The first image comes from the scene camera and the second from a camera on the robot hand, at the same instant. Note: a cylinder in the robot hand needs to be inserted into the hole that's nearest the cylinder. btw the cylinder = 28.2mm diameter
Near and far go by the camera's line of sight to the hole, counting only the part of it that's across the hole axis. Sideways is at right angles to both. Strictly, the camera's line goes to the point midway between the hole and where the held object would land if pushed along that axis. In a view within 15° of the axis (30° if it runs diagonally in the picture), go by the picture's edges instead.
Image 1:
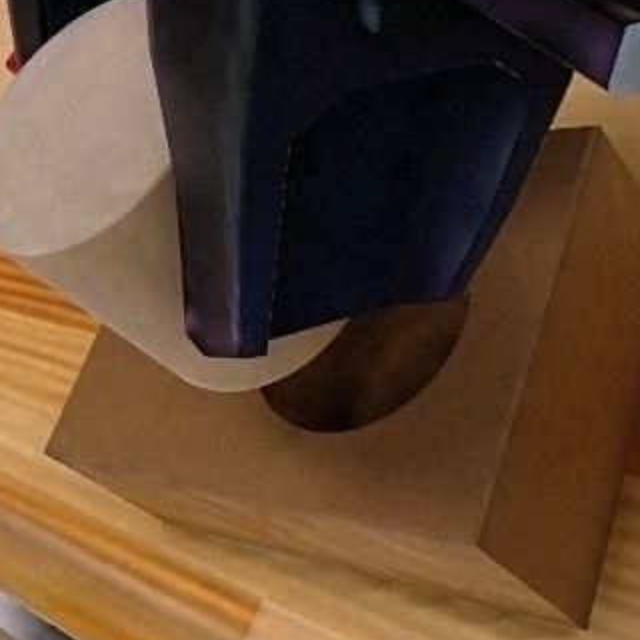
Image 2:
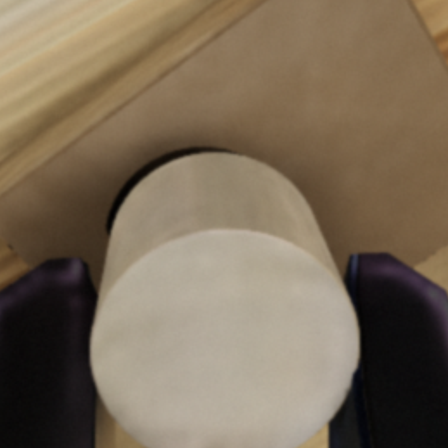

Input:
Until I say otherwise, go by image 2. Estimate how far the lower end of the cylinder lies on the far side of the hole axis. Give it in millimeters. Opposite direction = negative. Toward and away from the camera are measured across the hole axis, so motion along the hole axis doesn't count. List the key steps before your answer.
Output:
Image 2: leading end at [215, 253], hole at [202, 241]
Image 1: leading end at [259, 272], hole at [355, 317]
Let g be the gap along the axis, d the offset away from image 2's camera, and s the offset to the right in image 2
s ≈ 1.2 mm
In image 2 it looks 2.2 mm out along the axis: 0.35 g + 0.94 d - 0.01 s = 2.2
In image 1 it looks 10.8 mm out along the axis: 0.7 g + 0.17 d + 0.69 s = 10.8
Solving: g = 15.0 mm, d = -3.2 mm
So: -3.2
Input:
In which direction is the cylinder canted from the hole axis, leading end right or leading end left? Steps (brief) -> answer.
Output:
Leading end at [215, 253]
20 mm back along its center line: [223, 317]
If it were straight, that would be at [239, 313]
The difference has a component of 16.5 px left
At about 8.77 px/mm, that's 16.5 / 8.77 = 1.9 mm
Its back end leans asin(1.9 / 20) = 5° that way, so its leading end points right
So: Right
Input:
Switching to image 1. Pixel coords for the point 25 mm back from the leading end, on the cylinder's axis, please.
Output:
[117, 145]
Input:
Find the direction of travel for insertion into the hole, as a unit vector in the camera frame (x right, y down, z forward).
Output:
[0.61, 0.50, 0.62]
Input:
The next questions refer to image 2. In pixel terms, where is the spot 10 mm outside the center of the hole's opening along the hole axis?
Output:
[210, 264]
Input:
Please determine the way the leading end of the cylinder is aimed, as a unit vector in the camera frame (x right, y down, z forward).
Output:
[-0.11, -0.42, 0.90]
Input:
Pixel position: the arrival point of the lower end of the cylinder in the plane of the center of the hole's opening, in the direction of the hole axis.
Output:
[202, 220]
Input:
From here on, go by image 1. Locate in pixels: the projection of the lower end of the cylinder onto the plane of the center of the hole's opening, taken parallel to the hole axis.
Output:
[334, 337]
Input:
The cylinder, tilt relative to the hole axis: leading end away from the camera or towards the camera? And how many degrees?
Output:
Away, 5 degrees
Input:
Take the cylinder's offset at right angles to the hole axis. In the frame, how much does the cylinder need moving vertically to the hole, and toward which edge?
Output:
3.3 mm, toward the top edge
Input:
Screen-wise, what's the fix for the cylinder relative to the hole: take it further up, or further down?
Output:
Take it further up on the screen.
